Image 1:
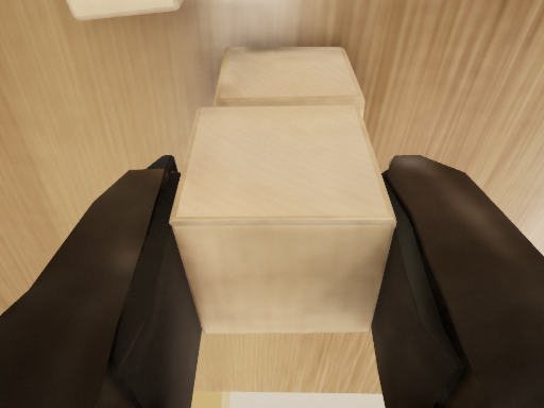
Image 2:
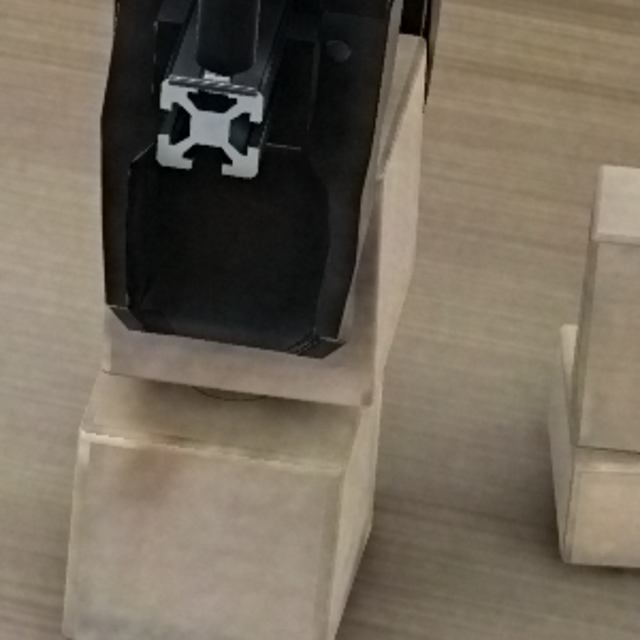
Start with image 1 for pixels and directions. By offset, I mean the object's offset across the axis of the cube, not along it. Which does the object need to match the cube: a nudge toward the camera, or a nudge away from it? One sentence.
It needs a nudge away from the camera.

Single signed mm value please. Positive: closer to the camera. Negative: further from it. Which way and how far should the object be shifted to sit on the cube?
-2.0

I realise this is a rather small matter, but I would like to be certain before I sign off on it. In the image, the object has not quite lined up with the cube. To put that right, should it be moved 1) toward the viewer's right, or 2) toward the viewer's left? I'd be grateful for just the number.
1

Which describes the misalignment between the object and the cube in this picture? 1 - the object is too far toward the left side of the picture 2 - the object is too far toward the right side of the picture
1
